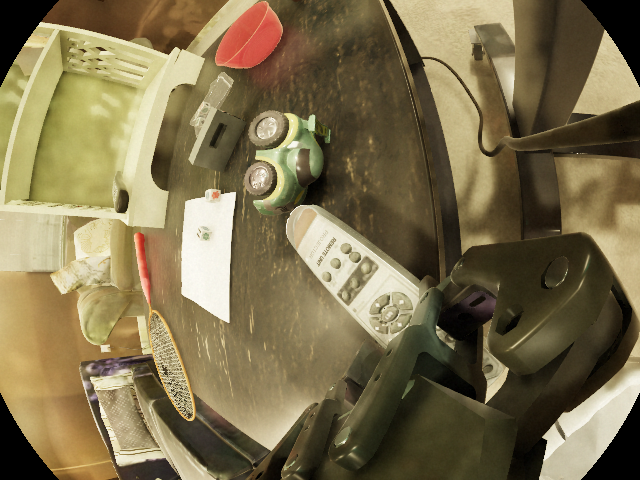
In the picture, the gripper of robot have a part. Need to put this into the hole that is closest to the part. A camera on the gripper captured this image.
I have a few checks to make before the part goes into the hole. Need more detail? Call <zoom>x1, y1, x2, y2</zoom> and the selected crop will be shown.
<zoom>170, 30, 460, 320</zoom>
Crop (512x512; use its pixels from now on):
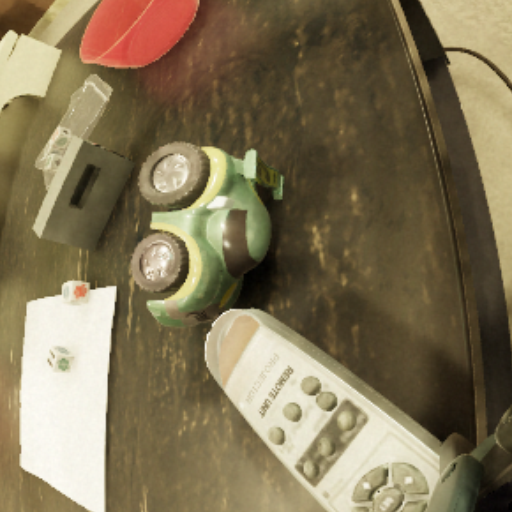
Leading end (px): (218, 328)
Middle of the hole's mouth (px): (84, 187)
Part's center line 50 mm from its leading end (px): (309, 409)
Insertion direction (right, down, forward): [-0.64, -0.58, 0.50]
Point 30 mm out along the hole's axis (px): (99, 198)
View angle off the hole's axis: 26°
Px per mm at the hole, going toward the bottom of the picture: 1.3

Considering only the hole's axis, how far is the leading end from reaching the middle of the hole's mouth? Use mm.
Unclear at this size: roughly 171 to 205 mm. A closer look would help.
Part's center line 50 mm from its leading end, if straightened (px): (303, 405)
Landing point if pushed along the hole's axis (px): (69, 195)

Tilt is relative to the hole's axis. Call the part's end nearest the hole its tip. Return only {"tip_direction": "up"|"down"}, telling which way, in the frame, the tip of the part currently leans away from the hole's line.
{"tip_direction": "up"}

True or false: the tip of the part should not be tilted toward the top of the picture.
True

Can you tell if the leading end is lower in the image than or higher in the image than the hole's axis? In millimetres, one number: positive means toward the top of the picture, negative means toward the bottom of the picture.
-1.3

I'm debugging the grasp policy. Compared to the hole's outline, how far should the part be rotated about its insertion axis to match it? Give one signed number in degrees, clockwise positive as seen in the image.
10°

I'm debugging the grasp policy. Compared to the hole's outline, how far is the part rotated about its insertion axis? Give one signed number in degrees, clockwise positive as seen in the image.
-10°

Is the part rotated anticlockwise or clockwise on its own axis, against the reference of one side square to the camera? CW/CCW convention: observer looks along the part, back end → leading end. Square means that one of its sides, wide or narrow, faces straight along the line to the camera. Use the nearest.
Anticlockwise
